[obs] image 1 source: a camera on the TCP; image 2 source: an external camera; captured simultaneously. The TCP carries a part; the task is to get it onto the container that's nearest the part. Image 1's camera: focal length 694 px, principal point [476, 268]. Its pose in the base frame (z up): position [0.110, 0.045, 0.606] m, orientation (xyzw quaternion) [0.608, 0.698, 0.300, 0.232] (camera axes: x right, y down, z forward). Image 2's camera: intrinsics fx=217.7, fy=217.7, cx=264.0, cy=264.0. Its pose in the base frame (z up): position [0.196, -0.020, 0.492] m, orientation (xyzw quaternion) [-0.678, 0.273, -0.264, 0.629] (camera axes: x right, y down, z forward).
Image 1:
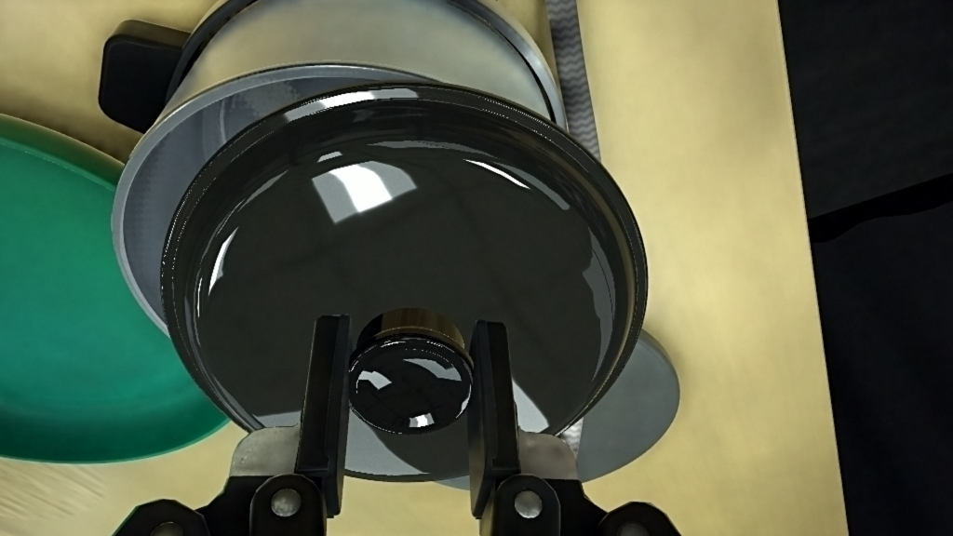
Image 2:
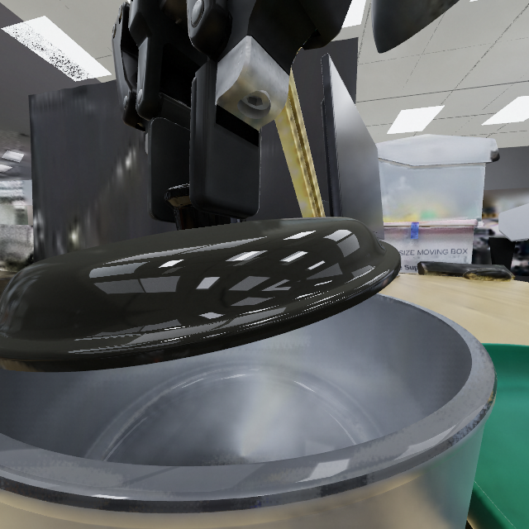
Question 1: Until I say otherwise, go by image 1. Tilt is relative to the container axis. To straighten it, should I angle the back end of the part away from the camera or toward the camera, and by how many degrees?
Away from the camera, 11.6 degrees
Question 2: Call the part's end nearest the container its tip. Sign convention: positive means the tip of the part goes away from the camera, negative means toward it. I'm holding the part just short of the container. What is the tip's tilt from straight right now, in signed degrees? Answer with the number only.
11.6
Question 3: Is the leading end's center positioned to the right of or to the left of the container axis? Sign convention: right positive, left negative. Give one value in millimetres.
14
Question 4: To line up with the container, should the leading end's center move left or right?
left
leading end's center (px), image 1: [411, 313]
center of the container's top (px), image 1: [358, 276]
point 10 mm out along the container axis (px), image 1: [355, 304]
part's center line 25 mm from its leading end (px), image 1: [410, 379]
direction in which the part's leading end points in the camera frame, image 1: [-0.07, -0.54, 0.84]
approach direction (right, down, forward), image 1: [-0.04, -0.70, 0.71]
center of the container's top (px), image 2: [244, 301]
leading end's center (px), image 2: [219, 263]
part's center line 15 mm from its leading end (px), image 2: [212, 225]
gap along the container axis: 13 mm
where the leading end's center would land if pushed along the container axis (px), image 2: [219, 295]
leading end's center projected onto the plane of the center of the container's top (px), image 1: [412, 278]
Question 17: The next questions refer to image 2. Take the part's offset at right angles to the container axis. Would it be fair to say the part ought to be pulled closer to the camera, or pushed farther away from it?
pulled
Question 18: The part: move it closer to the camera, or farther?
Closer
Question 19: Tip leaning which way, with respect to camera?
Away from the camera.
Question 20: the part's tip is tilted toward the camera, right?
no
